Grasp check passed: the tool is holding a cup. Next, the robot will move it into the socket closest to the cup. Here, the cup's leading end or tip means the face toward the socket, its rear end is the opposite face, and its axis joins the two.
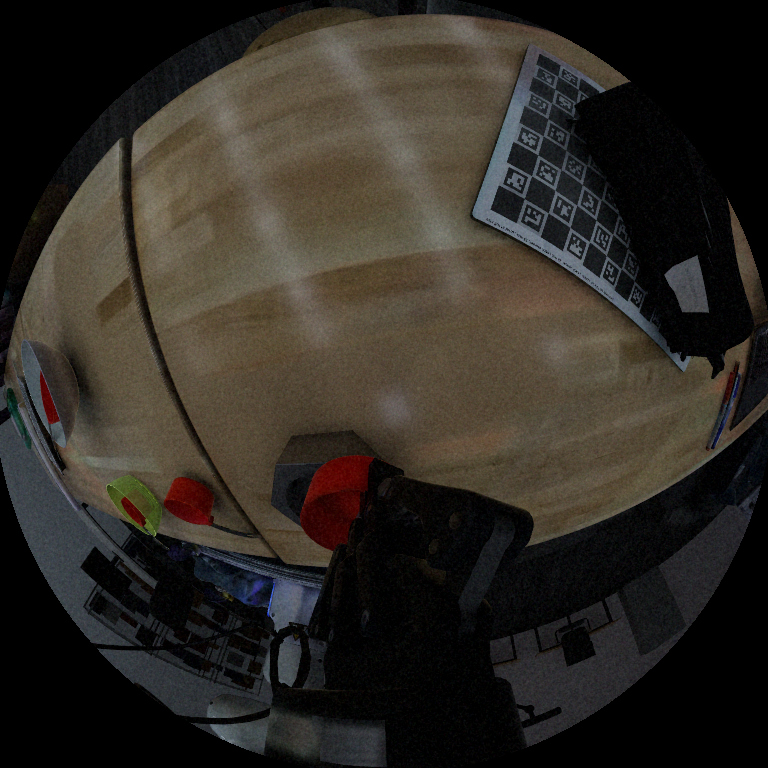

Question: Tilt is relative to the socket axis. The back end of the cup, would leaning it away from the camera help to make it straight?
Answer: Yes
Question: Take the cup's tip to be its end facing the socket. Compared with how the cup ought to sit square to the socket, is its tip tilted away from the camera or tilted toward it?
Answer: Away from the camera
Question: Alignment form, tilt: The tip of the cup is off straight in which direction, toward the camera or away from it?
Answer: The tip is off straight by 2° away from the camera.
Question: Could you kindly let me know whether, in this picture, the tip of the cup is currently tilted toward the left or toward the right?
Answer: The tip is tilted toward the left.
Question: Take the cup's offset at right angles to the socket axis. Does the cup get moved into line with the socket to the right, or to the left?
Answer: left
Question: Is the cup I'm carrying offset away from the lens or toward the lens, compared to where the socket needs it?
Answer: It's offset toward the lens.
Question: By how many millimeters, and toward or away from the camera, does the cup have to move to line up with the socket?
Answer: 34 mm away from the camera.
